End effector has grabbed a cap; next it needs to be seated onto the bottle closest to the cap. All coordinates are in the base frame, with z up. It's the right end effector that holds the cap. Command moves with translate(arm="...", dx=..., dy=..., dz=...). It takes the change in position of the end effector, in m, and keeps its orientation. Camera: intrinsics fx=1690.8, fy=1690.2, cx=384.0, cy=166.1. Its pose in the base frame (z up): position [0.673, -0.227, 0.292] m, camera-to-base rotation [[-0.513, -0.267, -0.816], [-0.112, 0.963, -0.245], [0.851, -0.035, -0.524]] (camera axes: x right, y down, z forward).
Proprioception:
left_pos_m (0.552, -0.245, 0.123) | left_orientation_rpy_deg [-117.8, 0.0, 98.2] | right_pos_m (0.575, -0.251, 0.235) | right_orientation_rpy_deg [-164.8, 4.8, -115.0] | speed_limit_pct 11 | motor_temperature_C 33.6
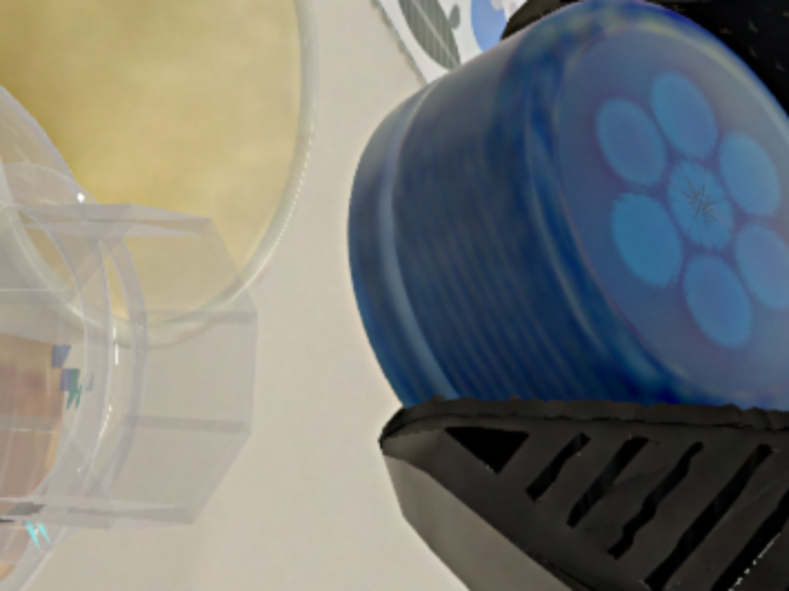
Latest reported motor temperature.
33.6 C

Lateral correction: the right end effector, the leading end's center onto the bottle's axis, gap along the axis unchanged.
translate(arm="right", dx=0.002, dy=0.006, dz=0.000)
